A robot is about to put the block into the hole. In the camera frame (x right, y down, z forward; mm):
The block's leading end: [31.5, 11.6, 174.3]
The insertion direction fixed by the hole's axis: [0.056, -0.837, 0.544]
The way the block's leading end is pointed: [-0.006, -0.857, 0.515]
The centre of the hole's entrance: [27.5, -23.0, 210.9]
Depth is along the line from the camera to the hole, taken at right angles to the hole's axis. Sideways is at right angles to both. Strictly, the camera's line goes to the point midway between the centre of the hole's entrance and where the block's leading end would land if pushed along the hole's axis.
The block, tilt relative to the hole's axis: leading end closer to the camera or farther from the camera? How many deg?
Closer, 3 deg
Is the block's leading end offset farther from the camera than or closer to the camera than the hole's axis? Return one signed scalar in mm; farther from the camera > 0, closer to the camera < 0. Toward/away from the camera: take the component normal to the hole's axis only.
-10.7
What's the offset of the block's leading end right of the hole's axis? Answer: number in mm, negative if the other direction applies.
8.3
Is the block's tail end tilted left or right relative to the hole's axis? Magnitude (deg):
Right, 3 deg
